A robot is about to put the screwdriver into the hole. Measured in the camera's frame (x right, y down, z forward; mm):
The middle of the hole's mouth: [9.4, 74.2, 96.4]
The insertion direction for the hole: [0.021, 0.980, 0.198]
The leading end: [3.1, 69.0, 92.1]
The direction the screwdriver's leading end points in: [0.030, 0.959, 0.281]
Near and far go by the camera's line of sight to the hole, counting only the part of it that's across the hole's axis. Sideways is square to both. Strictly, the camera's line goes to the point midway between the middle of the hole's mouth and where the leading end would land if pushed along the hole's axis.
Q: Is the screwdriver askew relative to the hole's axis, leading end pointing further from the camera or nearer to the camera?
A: Further
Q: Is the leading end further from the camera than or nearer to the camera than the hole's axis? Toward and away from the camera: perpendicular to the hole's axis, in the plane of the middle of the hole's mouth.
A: Nearer
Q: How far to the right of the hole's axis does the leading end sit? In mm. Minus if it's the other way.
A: -6
